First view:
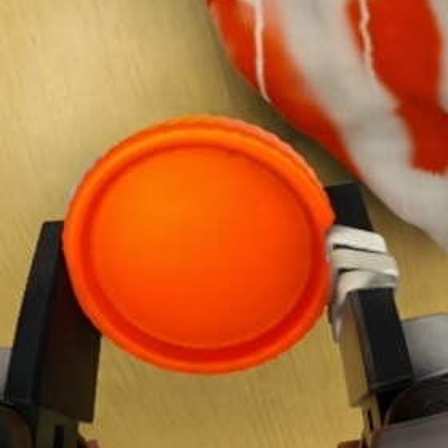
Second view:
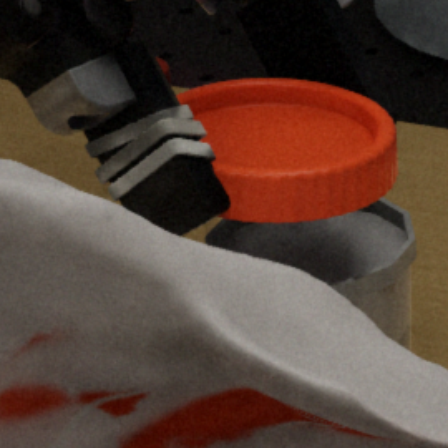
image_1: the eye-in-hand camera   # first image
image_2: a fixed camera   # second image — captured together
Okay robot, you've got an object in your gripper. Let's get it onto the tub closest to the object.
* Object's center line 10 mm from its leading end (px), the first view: (195, 266)
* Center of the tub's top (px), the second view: (309, 237)
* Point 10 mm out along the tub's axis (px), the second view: (304, 195)
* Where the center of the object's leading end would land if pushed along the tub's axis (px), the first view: (201, 207)
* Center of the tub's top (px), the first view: (149, 229)
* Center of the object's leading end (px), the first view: (202, 245)
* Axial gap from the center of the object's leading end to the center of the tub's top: 23.4 mm
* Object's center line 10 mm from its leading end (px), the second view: (272, 124)
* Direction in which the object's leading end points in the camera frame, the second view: [-0.02, 0.90, 0.43]
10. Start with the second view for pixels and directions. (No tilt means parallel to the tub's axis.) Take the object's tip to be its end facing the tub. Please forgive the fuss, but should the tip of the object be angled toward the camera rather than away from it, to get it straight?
No
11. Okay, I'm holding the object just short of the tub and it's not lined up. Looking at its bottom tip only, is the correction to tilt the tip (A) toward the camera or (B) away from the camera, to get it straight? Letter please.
B
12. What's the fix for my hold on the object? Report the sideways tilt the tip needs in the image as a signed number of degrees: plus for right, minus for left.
6°
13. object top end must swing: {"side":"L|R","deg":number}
{"side":"L","deg":6}
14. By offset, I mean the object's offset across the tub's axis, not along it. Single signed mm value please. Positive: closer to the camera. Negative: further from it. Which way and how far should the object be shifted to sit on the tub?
-12.9
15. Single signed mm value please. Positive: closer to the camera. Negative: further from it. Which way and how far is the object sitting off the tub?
12.9
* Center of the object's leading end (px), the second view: (271, 169)
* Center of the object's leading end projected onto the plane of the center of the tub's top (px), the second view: (282, 269)
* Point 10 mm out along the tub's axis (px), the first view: (145, 245)
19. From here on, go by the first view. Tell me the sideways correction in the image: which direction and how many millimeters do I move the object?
Left, 11.9 mm
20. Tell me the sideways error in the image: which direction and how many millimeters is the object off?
Right, 11.9 mm
